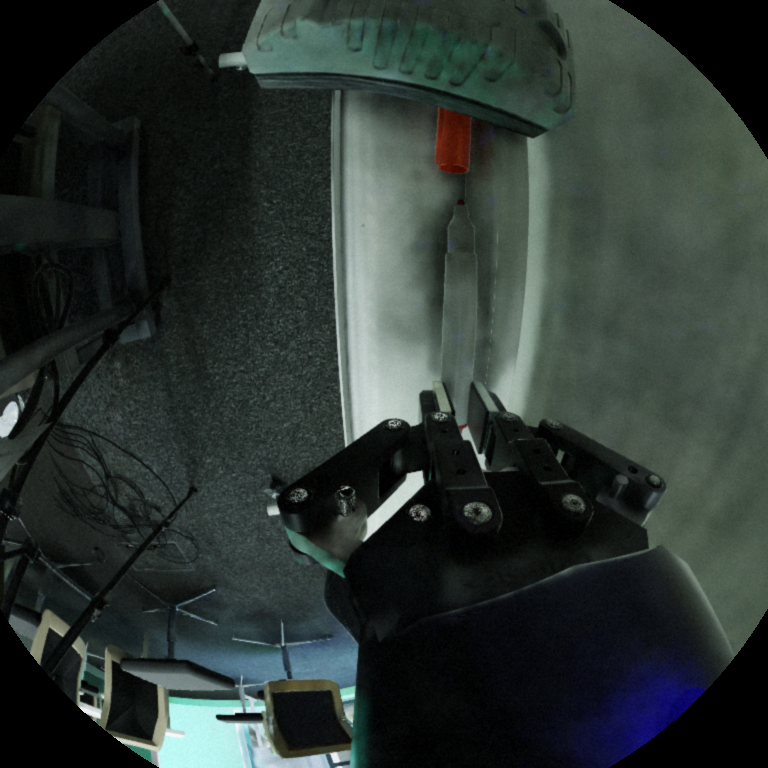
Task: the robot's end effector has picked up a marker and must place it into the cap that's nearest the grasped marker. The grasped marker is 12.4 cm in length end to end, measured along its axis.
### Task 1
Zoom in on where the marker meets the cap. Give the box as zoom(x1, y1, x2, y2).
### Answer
zoom(400, 140, 520, 260)
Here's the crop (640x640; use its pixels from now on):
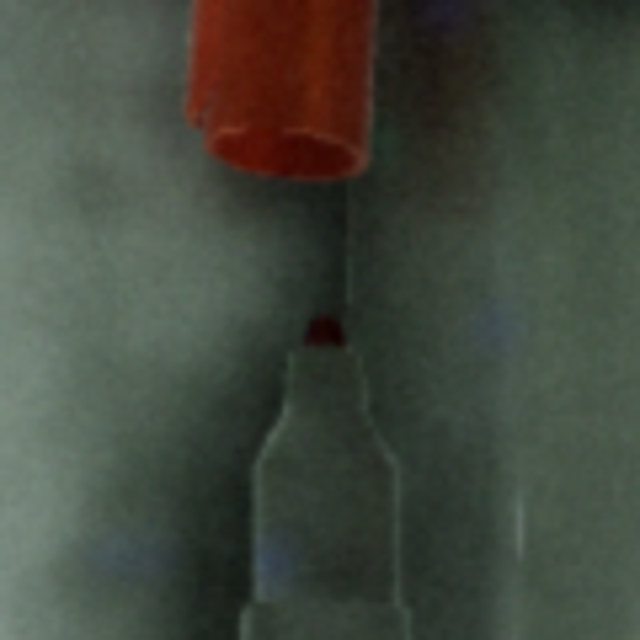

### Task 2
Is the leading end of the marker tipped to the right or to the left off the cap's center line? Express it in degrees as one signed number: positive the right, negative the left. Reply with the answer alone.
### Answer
-6

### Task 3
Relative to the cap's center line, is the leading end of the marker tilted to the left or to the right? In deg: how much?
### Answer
left, 6°

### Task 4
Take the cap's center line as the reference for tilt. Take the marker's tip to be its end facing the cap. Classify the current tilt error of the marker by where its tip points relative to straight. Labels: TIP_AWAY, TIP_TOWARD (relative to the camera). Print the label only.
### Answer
TIP_AWAY

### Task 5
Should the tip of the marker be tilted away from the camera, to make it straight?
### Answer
No

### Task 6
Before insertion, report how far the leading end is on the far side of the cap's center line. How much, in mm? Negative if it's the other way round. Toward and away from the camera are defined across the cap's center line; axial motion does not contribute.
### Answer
1.6
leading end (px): (324, 318)
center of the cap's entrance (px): (285, 153)
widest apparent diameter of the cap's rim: 146 px
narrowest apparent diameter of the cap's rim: 45 px
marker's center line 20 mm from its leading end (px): (326, 510)
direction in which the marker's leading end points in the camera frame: [0.01, -0.97, -0.26]

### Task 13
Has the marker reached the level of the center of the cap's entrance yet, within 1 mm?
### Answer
no
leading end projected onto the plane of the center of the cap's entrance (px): (336, 165)
